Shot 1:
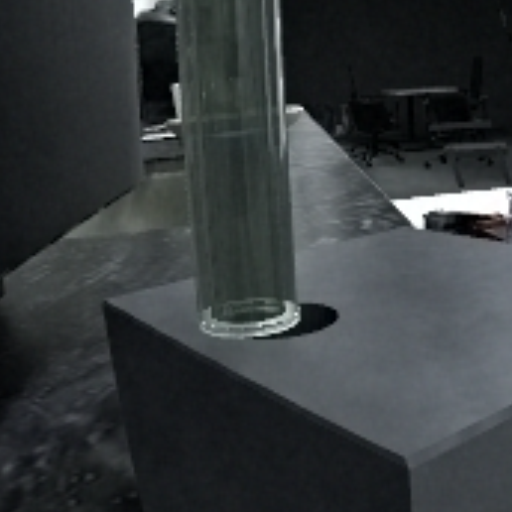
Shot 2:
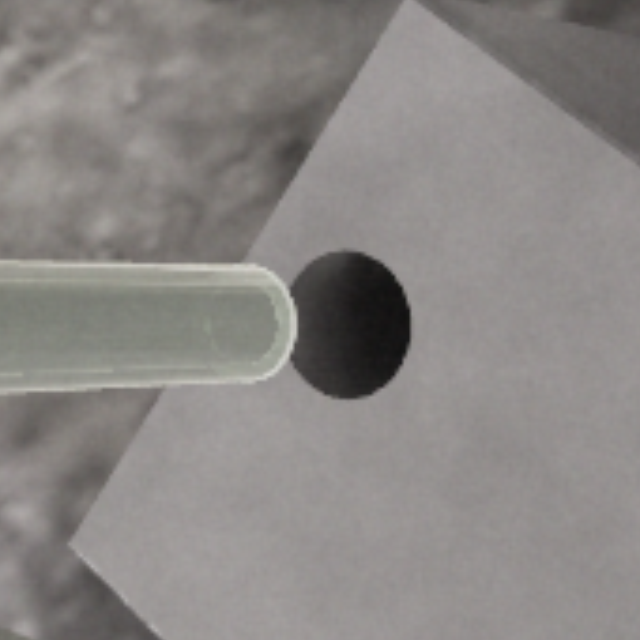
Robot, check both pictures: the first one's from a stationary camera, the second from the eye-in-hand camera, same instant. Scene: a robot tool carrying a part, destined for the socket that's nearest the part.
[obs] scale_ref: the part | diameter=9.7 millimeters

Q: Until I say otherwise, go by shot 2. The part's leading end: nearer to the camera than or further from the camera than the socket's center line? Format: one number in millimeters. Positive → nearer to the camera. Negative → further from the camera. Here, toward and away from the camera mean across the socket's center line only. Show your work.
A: Shot 2: leading end at (245, 322), socket at (345, 324)
Shot 1: leading end at (249, 321), socket at (281, 319)
Let g be the gap along the axis, d the offset away from shot 2's camera, and s the offset downward in shot 2
s ≈ 0.1 mm
In shot 2 it looks 8.2 mm out along the axis: 0.51 g + 0.86 d = 8.2
In shot 1 it looks 0.2 mm out along the axis: 0.95 g - 0.28 d - 0.12 s = 0.2
Solving: g = 2.6 mm, d = 8.0 mm
=> -8.0
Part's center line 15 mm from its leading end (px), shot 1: (237, 166)
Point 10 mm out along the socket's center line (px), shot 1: (272, 228)
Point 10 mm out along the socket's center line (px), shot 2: (280, 322)
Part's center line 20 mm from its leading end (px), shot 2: (111, 324)
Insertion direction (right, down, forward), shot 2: [0.65, 0.12, 0.75]
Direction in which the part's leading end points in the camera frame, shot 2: [0.64, 0.10, 0.76]
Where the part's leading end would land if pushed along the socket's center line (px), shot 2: (262, 323)
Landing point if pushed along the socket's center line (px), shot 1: (252, 346)
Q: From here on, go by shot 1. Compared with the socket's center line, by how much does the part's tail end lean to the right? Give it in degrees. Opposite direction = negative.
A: 2
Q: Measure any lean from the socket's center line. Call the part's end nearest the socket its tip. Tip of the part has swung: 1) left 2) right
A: 1
